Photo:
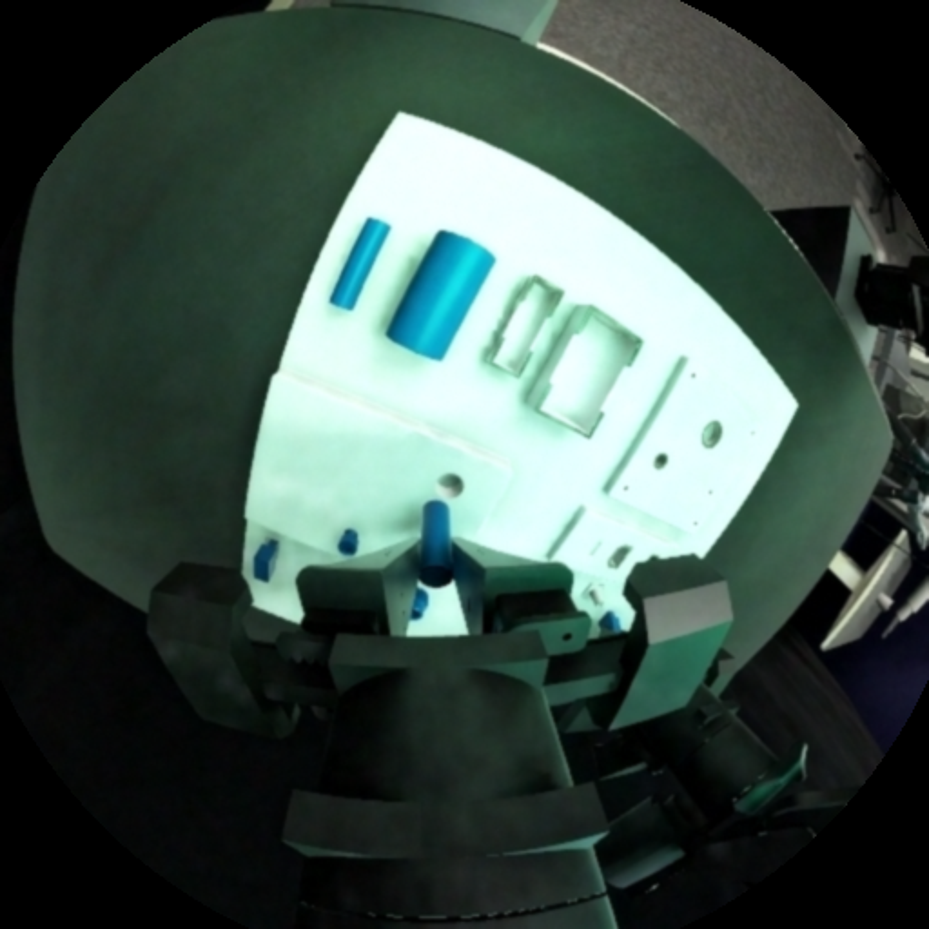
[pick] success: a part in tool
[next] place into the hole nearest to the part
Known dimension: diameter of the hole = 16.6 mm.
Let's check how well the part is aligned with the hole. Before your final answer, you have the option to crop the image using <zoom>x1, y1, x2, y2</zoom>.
<zoom>390, 410, 580, 600</zoom>
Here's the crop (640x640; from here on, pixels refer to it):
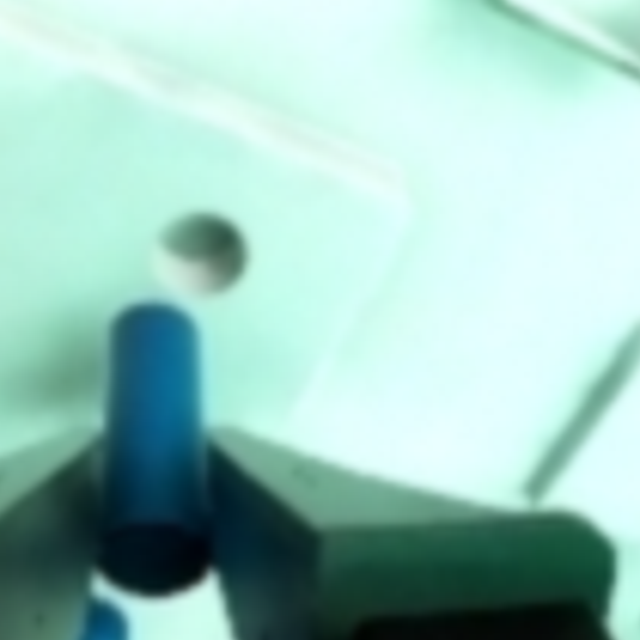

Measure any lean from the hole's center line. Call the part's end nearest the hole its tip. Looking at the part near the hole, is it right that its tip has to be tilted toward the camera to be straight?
No

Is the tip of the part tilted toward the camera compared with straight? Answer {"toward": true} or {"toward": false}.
{"toward": true}

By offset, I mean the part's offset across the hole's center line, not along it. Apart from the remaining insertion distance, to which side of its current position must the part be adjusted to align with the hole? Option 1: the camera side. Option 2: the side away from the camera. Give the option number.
1

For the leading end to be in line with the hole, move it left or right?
Right

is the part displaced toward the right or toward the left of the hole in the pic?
toward the left

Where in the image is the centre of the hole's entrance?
(199, 256)

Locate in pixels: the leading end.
(153, 337)

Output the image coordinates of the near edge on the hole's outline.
(198, 213)

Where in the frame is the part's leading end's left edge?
(105, 339)

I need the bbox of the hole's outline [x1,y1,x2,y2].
[152, 214, 247, 297]

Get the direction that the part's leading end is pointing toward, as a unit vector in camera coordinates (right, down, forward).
[-0.06, -0.51, 0.85]

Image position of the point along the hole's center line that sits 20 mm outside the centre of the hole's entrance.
(204, 316)

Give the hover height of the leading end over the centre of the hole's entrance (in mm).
17 mm

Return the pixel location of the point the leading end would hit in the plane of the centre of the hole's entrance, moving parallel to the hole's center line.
(152, 285)

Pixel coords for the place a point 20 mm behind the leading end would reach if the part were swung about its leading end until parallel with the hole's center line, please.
(154, 409)
